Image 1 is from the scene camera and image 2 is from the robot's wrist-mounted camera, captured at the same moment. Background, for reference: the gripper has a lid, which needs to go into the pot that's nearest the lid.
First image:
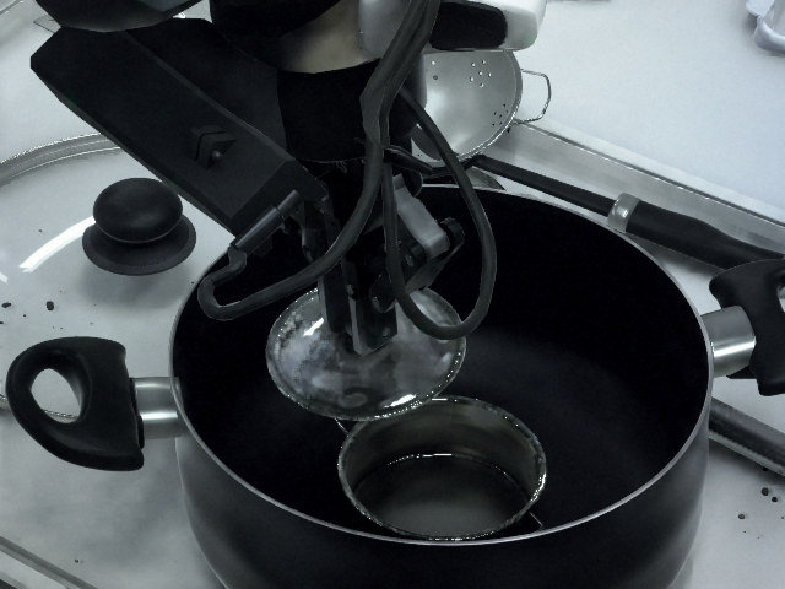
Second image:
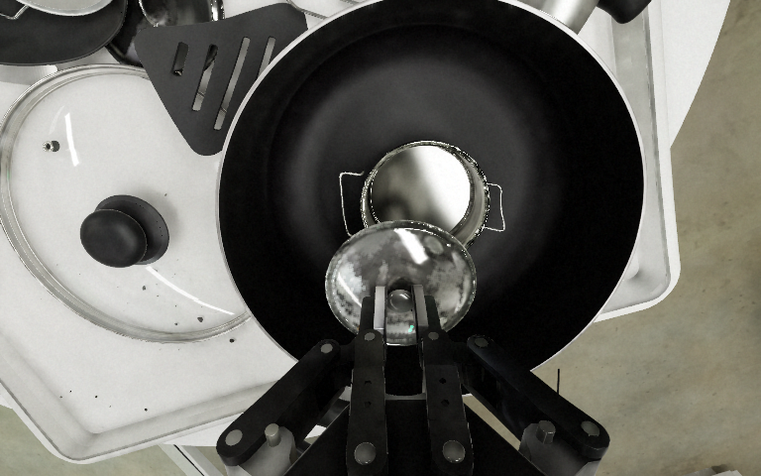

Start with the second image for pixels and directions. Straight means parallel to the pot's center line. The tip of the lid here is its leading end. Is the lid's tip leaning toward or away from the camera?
It's leaning toward the camera.

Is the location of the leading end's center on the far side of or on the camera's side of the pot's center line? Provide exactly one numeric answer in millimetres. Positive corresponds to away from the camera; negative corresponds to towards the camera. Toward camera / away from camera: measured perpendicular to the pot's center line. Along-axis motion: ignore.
26

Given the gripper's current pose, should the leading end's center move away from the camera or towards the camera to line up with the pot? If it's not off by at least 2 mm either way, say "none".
Towards
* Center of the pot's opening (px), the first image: [440, 350]
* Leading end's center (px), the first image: [366, 348]
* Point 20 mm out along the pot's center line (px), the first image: [441, 316]
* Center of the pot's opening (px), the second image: [428, 237]
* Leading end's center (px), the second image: [400, 287]
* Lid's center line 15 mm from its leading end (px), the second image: [402, 303]
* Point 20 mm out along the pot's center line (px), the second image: [432, 251]
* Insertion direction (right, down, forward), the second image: [0.01, -0.35, 0.94]
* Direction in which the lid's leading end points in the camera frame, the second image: [0.00, -0.45, 0.89]
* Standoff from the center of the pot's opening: 5 mm
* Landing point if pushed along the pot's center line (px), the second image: [400, 283]
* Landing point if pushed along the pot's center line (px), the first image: [365, 356]

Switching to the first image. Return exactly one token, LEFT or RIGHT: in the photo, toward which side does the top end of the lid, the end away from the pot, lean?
LEFT

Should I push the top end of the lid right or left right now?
Right
